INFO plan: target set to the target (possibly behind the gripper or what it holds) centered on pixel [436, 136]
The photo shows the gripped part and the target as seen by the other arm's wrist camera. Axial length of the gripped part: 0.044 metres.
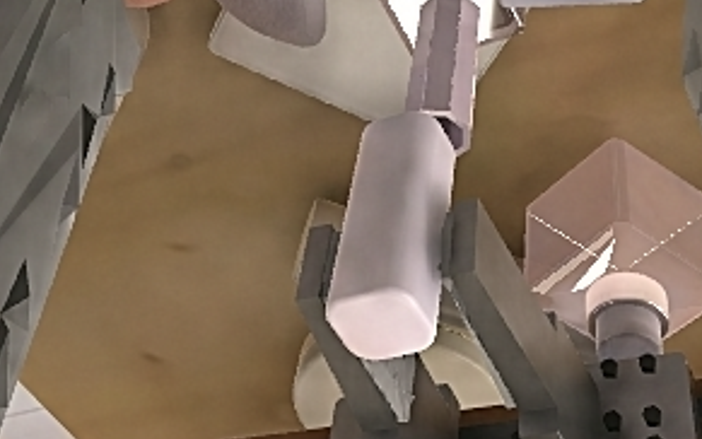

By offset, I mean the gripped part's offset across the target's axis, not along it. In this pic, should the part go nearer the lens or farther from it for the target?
Farther

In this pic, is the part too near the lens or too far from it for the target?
Too near

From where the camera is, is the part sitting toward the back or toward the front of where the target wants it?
front

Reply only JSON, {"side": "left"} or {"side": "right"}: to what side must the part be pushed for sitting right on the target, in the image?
{"side": "right"}

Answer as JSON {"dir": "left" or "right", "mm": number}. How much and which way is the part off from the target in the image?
{"dir": "left", "mm": 5.0}

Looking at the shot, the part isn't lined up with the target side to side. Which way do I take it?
Right
